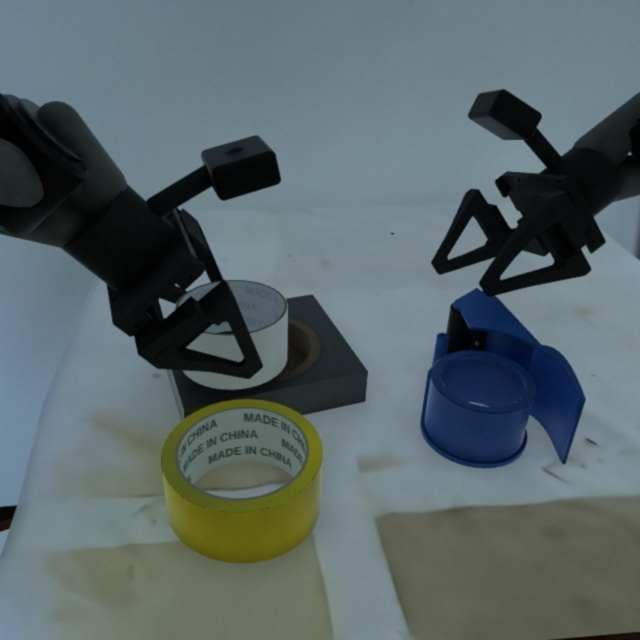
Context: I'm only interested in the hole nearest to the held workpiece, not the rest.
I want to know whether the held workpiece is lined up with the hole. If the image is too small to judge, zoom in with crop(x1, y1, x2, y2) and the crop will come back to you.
crop(110, 220, 400, 510)
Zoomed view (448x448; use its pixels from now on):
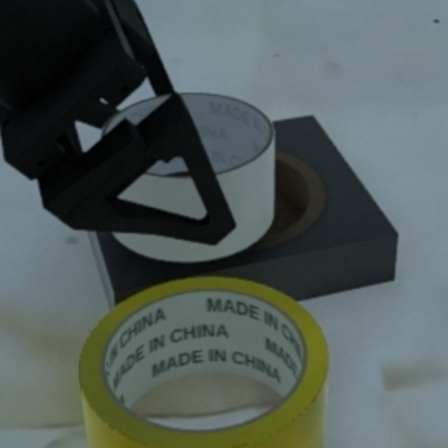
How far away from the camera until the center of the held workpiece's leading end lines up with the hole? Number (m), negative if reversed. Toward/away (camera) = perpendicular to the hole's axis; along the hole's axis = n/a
0.0187
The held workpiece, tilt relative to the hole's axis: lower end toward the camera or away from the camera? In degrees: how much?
0.9° toward
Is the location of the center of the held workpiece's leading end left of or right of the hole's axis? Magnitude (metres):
0.0193 m left
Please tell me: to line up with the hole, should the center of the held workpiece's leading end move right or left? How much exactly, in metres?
0.0193 m right
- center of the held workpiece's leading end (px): (191, 212)
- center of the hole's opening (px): (229, 194)
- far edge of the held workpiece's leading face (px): (191, 168)
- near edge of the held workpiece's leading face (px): (192, 262)
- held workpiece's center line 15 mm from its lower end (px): (190, 186)
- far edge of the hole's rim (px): (227, 151)
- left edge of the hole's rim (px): (148, 197)
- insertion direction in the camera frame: [-0.03, 0.85, 0.53]
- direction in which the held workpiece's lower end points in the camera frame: [-0.03, 0.85, 0.52]
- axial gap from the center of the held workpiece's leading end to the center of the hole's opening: 0.0030 m
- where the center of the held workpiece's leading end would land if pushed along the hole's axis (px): (192, 217)
